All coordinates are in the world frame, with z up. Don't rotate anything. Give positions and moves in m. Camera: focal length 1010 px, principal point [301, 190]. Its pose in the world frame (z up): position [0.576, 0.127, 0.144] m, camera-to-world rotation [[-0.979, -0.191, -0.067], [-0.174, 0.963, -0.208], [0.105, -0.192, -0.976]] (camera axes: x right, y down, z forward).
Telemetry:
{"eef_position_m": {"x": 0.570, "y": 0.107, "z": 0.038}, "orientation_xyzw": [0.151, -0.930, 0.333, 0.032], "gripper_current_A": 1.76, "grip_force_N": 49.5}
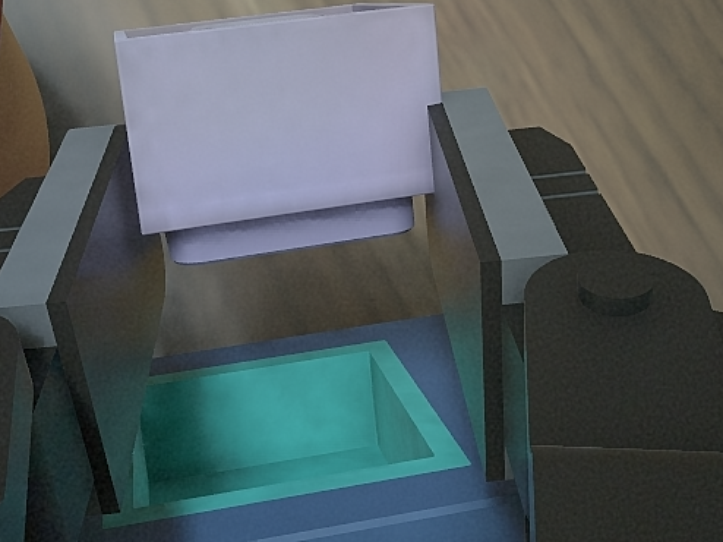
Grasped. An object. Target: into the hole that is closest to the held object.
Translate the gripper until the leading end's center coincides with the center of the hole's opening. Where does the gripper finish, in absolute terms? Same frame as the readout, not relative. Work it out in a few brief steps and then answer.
Now at {"x": 0.570, "y": 0.107, "z": 0.038}
Move by {"x": -0.003, "y": 0.022, "z": -0.009}
x: 0.570 - 0.003 = 0.567
y: 0.107 + 0.022 = 0.129
z: 0.038 - 0.009 = 0.029
Final answer: {"x": 0.567, "y": 0.129, "z": 0.029}
